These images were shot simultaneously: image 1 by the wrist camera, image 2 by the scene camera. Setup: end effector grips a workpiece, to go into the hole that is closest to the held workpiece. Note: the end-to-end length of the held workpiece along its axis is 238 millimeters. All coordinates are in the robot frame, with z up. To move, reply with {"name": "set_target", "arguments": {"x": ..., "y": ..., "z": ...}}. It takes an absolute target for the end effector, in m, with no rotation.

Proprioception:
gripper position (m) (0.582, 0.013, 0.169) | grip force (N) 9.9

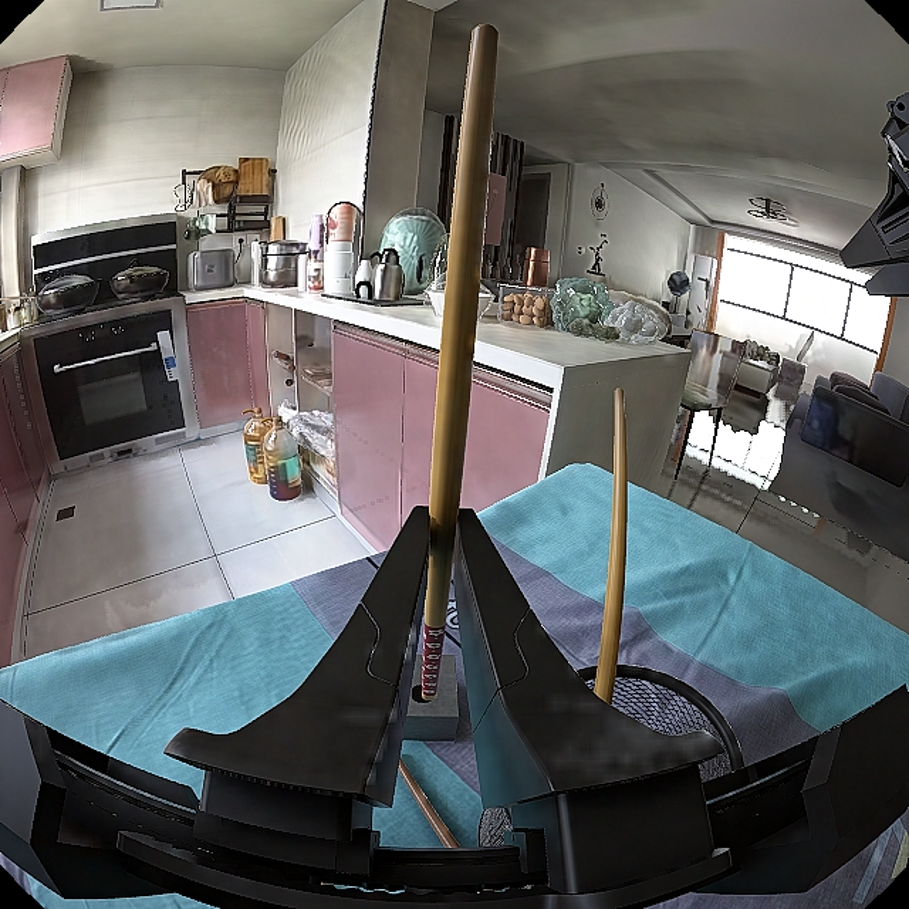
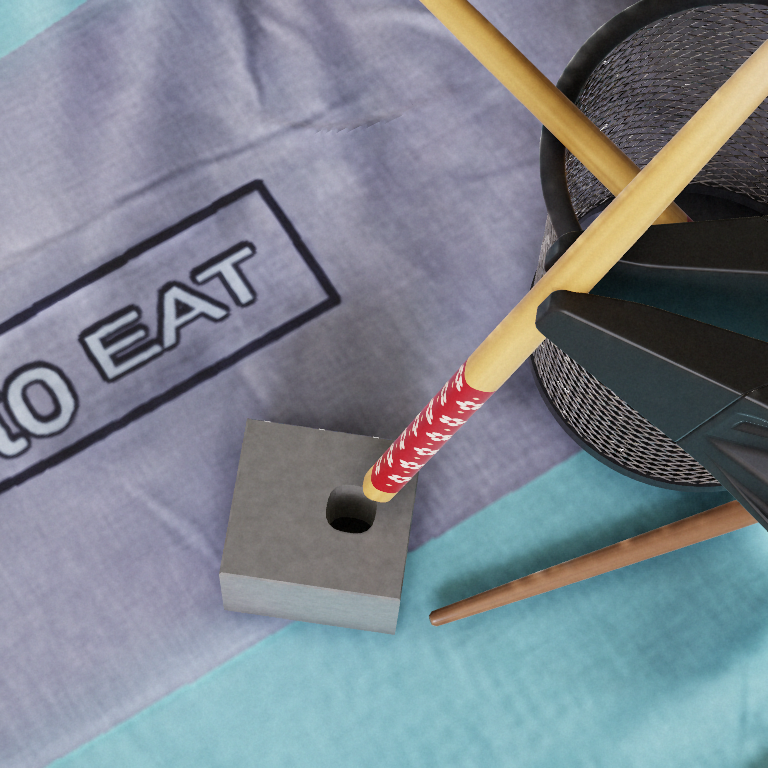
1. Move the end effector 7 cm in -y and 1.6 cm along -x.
{"name": "set_target", "arguments": {"x": 0.566, "y": -0.057, "z": 0.169}}

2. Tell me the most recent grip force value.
9.9 N
